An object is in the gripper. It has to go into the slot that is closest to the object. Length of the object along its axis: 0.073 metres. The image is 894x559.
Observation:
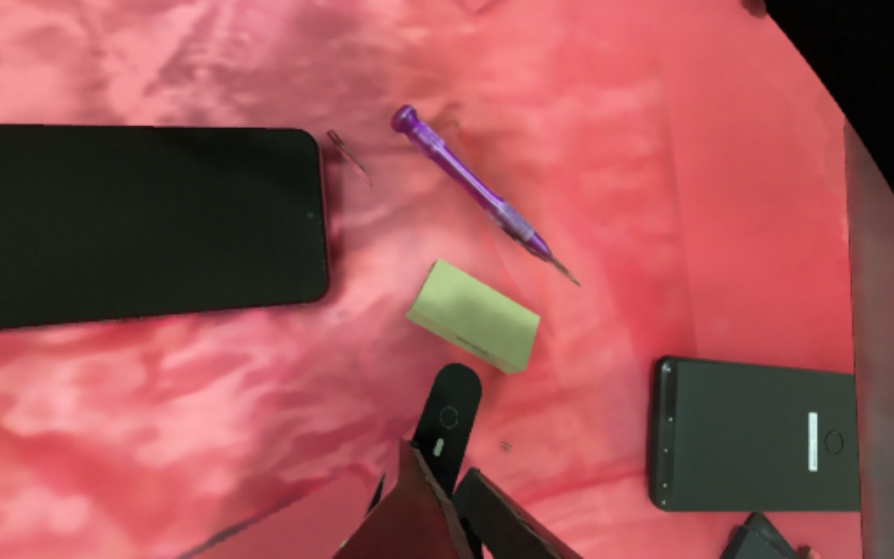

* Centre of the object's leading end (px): (465, 365)
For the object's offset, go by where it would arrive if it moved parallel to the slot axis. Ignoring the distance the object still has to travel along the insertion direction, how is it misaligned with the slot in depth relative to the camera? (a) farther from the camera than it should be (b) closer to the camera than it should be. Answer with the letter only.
b
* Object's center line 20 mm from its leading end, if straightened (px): (443, 423)
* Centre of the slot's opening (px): (476, 348)
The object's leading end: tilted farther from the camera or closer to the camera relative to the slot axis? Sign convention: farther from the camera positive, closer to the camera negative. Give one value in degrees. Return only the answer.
-2
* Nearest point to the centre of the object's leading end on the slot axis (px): (467, 374)
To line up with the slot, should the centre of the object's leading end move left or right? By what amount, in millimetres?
1.6 mm right
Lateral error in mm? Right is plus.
-1.6 mm
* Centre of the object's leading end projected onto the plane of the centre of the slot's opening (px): (475, 338)
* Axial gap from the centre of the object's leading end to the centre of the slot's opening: 10.9 mm
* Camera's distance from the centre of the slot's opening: 12.5 cm
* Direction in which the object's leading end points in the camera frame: [0.34, -0.81, 0.48]
